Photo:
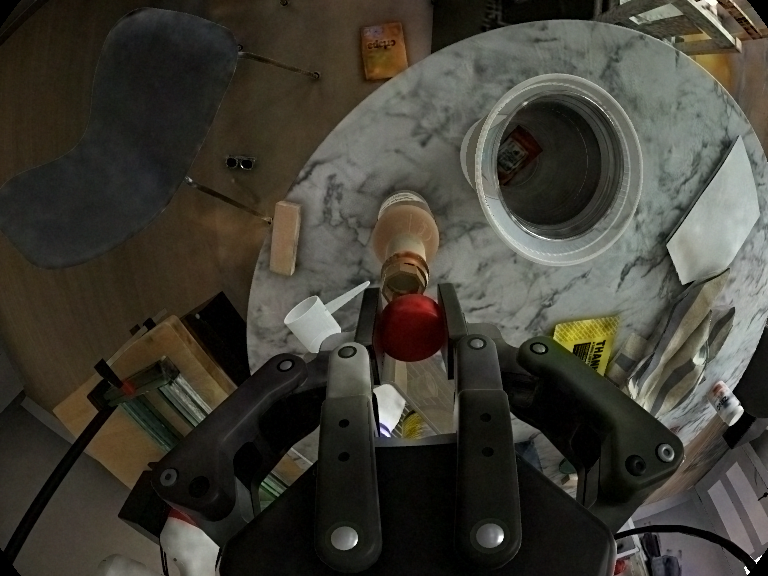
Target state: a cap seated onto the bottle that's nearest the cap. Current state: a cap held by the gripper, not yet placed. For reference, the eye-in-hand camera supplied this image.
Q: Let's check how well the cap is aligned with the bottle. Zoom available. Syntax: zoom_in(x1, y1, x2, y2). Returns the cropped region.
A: zoom_in(360, 230, 480, 350)
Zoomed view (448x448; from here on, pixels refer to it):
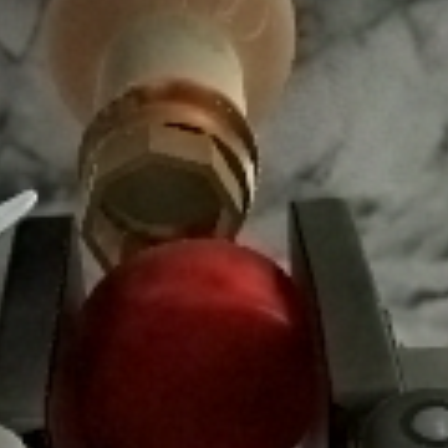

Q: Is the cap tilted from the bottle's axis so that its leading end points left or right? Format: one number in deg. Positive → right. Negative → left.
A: 1

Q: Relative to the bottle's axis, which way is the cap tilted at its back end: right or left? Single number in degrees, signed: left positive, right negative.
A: 1

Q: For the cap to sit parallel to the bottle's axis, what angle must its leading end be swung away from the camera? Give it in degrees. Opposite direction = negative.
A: 0

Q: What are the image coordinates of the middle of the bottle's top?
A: (160, 226)

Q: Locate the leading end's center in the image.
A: (189, 337)

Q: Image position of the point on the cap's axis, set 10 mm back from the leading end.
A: (189, 388)

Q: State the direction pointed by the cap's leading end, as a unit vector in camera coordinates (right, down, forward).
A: [0.08, -0.44, 0.90]

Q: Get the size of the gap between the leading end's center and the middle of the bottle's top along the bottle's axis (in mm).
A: 26.7 mm

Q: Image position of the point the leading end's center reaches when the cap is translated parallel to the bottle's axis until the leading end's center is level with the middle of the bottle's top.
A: (188, 227)

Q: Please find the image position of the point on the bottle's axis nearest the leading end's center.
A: (157, 336)

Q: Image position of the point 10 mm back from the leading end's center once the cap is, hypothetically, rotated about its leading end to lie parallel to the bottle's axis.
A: (190, 389)
